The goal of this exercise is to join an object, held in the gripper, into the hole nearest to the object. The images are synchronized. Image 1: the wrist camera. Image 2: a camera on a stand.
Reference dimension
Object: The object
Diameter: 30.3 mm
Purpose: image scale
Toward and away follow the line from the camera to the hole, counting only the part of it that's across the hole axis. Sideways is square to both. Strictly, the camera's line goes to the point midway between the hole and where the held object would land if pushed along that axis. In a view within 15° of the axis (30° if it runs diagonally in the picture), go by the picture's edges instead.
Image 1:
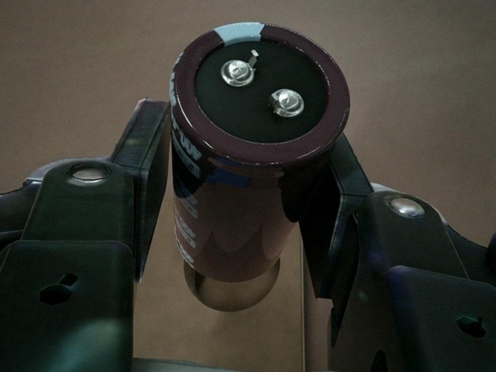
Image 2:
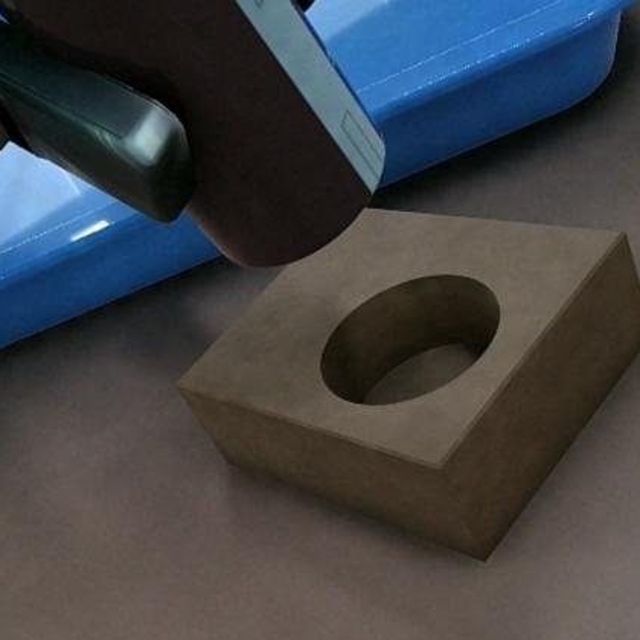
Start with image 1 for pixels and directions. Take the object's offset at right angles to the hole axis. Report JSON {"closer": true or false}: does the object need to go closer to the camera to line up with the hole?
{"closer": false}
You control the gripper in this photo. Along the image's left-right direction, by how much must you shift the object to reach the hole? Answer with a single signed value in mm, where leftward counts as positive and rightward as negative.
+4 mm
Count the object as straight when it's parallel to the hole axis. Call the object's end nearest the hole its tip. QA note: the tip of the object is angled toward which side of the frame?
Left
